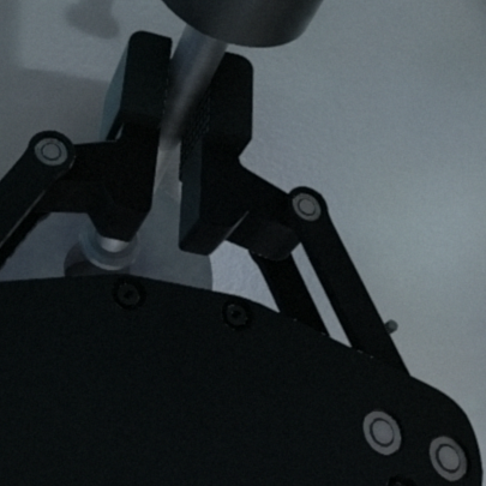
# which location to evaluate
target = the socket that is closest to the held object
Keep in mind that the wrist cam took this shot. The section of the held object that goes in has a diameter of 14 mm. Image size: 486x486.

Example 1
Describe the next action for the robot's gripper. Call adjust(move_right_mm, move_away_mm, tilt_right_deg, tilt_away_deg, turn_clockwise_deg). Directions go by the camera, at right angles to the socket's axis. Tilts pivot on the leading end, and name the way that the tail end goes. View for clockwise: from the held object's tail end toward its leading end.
adjust(-0.3, -0.8, -2, -9, 0)
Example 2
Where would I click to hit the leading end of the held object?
x=108, y=245
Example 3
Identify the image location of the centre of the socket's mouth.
x=97, y=268
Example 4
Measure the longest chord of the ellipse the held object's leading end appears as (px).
62 px
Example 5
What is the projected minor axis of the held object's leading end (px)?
51 px
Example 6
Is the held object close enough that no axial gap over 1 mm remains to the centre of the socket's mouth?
no
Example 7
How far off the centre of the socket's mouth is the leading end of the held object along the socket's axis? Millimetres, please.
12 mm
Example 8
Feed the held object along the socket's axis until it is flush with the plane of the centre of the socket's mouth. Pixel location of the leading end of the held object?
x=99, y=266
